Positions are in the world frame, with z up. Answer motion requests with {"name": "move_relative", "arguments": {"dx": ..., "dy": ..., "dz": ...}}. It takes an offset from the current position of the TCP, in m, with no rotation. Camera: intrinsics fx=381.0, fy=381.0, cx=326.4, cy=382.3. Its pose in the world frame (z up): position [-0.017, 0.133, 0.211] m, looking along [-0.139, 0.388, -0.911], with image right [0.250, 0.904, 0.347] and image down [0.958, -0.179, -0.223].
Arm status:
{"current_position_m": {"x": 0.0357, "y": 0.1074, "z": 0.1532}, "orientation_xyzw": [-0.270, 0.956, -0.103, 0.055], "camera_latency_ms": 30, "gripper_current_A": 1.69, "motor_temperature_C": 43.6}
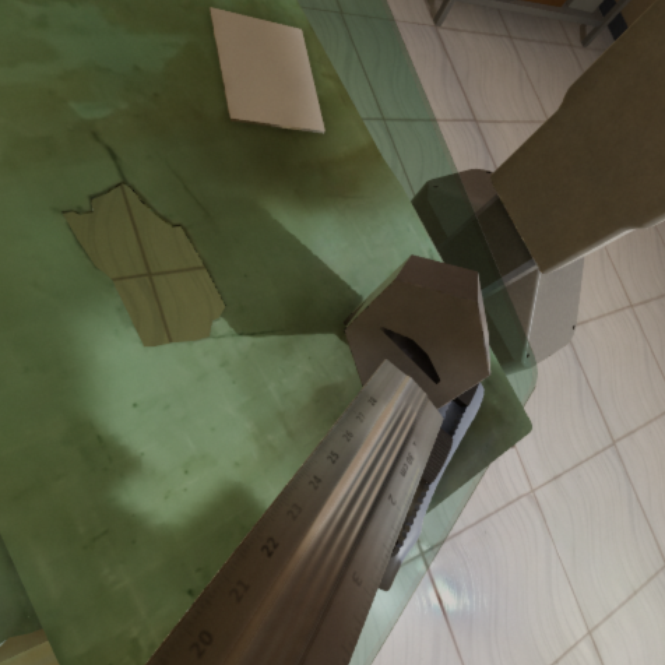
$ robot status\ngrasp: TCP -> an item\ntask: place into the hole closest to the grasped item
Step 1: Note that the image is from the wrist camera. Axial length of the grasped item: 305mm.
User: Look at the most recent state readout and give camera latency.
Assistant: 30 ms

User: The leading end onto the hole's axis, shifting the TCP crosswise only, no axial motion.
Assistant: {"name": "move_relative", "arguments": {"dx": -0.0030, "dy": -0.0034, "dz": -0.0016}}
